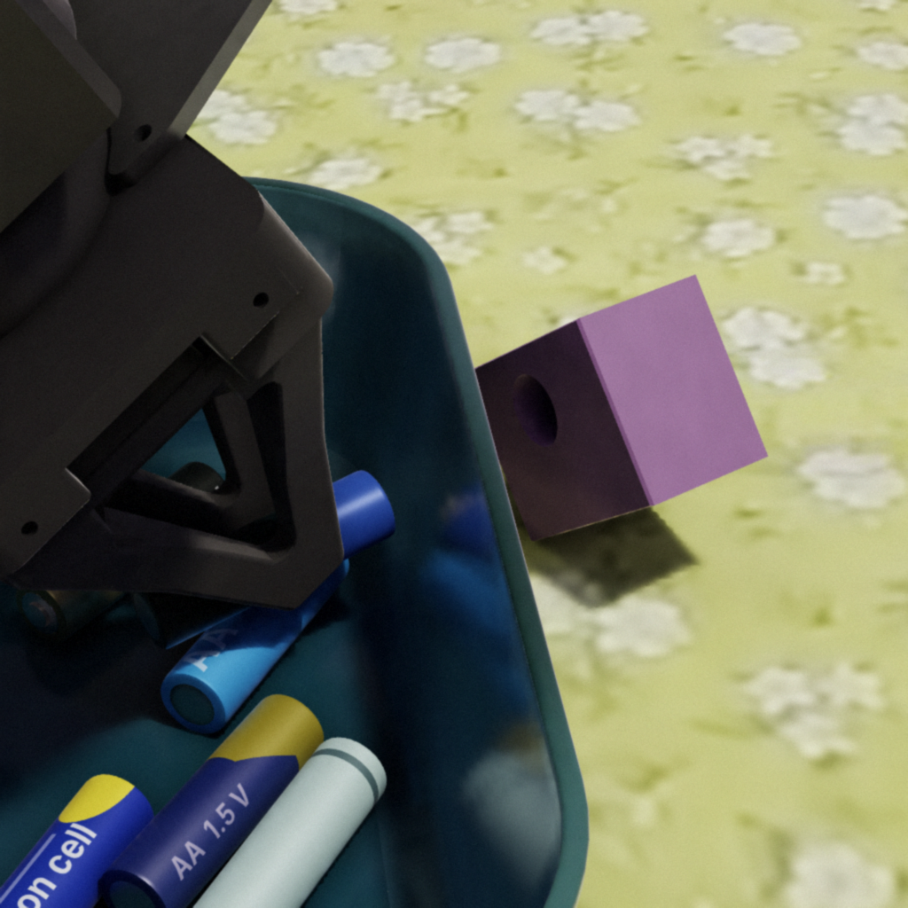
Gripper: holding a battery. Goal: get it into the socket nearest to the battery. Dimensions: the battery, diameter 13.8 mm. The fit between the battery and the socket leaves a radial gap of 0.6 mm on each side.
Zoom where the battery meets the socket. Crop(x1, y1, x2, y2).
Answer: crop(290, 260, 690, 660)
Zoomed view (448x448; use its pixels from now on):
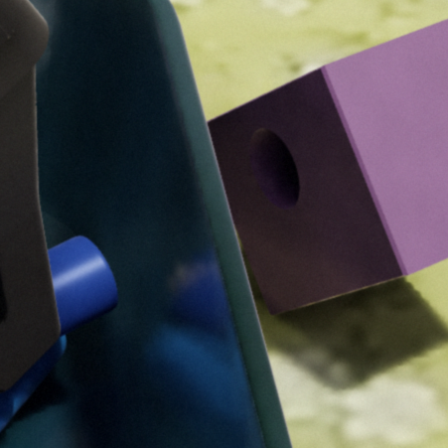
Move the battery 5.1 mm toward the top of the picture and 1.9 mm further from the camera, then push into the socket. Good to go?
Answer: Not yet. Swing the battery's rear end 4° toward the top of the picture and 4° nearer to the camera, pivoting on its leading end. Then make that move, and guide it straight in.
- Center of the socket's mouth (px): (274, 168)
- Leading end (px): (104, 268)
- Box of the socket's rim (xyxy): [249, 128, 299, 209]
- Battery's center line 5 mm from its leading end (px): (79, 280)
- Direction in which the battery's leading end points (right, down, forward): [0.83, -0.41, 0.39]
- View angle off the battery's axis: 69°
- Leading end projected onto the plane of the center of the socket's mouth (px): (289, 193)
